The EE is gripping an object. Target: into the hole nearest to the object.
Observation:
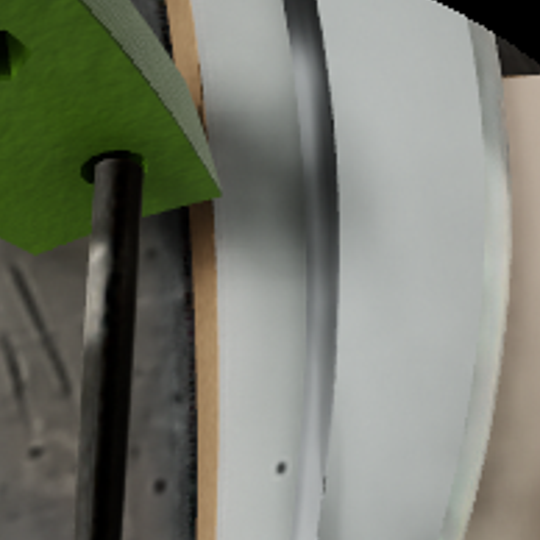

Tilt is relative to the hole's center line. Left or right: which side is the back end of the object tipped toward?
Left

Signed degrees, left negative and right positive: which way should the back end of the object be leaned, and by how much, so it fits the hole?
+12.2°

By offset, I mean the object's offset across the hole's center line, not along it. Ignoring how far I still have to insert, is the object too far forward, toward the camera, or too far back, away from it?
It's too far forward.

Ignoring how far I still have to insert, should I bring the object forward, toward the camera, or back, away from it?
I should bring it back.

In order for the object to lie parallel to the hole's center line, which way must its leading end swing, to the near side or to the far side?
Far side

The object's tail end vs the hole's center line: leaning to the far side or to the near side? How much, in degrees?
4.5 deg to the far side
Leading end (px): (119, 169)
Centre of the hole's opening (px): (114, 169)
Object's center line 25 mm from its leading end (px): (110, 317)
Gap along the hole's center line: 3 mm
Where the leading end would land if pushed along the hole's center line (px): (115, 153)
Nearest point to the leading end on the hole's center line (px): (117, 185)
